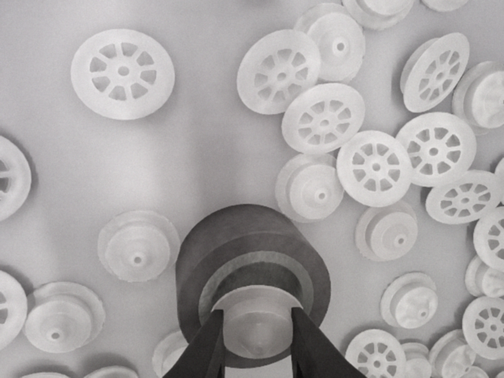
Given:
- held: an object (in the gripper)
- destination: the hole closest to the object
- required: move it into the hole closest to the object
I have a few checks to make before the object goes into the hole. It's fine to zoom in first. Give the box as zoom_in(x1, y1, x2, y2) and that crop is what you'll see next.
zoom_in(160, 178, 360, 378)
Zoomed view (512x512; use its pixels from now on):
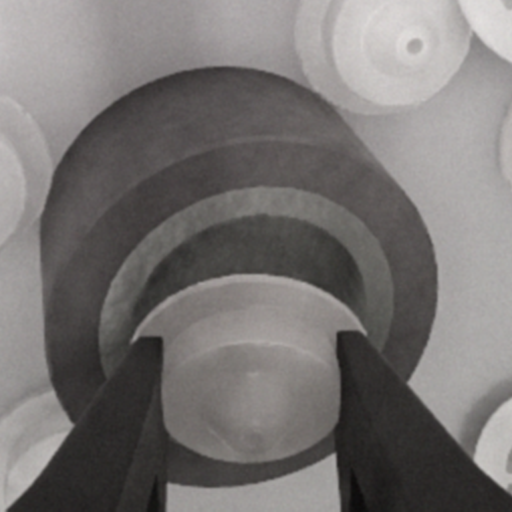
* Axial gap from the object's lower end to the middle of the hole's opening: 7.9 mm
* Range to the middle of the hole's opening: 12.7 cm
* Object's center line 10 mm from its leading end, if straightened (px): (270, 409)

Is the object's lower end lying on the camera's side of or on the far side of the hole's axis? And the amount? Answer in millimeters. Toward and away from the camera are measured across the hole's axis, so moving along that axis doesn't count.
2.2 mm to the camera's side

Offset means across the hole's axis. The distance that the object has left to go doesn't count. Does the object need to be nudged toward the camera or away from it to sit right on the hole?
Away from it
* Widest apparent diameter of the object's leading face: 239 px
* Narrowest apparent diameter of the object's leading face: 161 px
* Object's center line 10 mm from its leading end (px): (252, 427)
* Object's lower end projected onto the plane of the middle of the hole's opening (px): (234, 315)

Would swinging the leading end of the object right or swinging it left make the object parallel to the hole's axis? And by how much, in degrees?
15 deg left

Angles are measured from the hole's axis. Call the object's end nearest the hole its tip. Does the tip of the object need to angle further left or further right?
Further left

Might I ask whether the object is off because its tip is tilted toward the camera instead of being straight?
Yes

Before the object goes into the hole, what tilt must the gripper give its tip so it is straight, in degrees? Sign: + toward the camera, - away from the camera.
-10°
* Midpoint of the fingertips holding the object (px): (250, 373)
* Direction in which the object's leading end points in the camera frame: [-0.02, -0.52, 0.85]
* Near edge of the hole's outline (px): (213, 224)
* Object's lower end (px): (249, 353)
